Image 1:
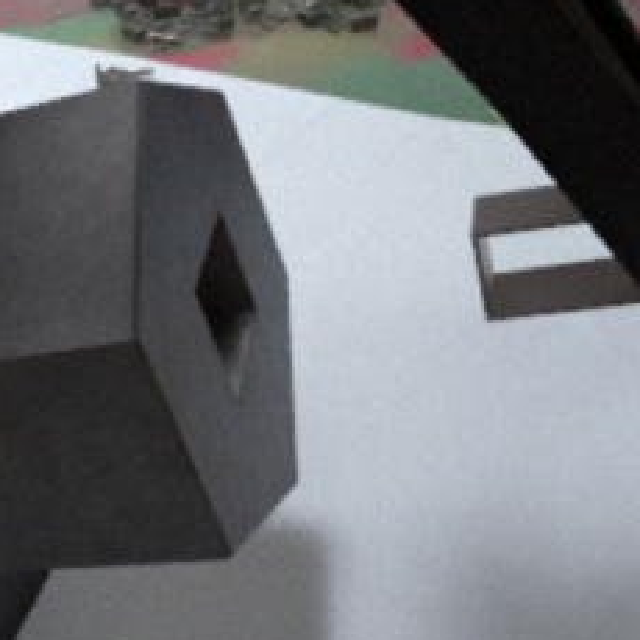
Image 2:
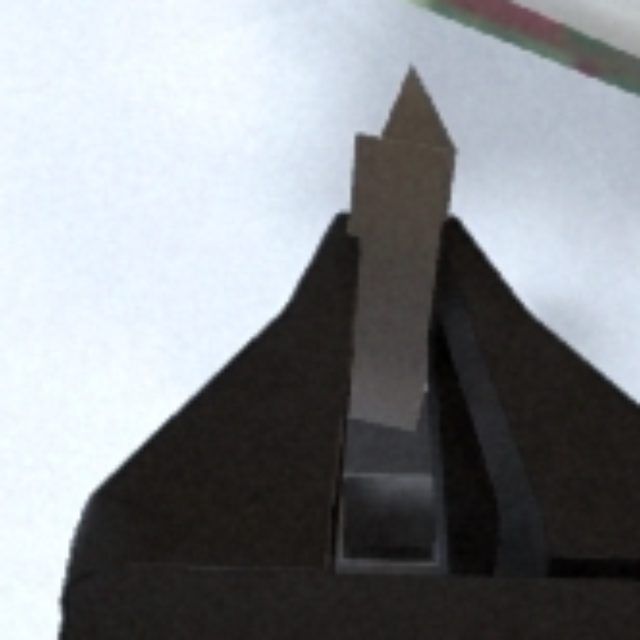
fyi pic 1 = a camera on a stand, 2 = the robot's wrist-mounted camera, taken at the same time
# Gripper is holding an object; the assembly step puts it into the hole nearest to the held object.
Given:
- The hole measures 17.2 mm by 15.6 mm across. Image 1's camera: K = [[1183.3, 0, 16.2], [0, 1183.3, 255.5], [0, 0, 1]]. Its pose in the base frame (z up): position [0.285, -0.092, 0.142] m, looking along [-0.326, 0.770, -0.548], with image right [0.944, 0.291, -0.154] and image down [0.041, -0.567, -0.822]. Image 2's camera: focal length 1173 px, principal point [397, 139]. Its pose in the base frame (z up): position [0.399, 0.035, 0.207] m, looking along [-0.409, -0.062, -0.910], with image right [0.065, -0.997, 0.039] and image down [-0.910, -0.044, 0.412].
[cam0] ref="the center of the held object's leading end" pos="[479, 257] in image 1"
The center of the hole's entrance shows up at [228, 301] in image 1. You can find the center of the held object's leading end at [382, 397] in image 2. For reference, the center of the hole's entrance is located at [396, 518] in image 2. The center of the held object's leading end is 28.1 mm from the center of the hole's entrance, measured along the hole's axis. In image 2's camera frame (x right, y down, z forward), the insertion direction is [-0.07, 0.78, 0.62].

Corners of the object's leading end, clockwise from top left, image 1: [473, 196], [489, 278], [486, 321], [469, 233]
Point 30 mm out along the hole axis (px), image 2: [410, 401]
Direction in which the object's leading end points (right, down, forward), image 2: [-0.07, 0.79, 0.60]

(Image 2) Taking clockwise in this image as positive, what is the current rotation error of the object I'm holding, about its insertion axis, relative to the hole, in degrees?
+13°
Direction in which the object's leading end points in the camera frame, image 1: [-0.89, 0.14, 0.44]

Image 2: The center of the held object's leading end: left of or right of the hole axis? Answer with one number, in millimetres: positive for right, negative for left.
-4.3

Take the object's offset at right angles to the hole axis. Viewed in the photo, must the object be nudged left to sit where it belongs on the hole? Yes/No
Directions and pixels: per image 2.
No

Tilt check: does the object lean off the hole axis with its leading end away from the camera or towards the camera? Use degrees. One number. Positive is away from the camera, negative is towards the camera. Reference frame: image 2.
-2

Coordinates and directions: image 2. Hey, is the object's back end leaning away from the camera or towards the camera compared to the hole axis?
Away

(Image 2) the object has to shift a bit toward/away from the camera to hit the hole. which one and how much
toward, 1.6 mm

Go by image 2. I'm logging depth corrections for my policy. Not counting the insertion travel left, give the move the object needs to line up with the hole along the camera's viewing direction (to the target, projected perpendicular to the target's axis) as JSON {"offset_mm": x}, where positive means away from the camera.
{"offset_mm": -1.6}

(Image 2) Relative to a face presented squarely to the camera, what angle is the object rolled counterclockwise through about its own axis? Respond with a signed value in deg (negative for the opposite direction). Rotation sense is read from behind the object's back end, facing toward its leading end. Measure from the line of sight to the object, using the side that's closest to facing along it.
-8
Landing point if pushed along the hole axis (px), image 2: [371, 506]
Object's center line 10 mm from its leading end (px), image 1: [577, 244]
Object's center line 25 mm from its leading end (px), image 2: [394, 277]
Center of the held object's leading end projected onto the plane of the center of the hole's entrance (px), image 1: [238, 295]
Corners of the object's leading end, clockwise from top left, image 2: [351, 364], [427, 379], [414, 432], [335, 415]

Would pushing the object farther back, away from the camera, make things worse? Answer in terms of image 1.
Yes
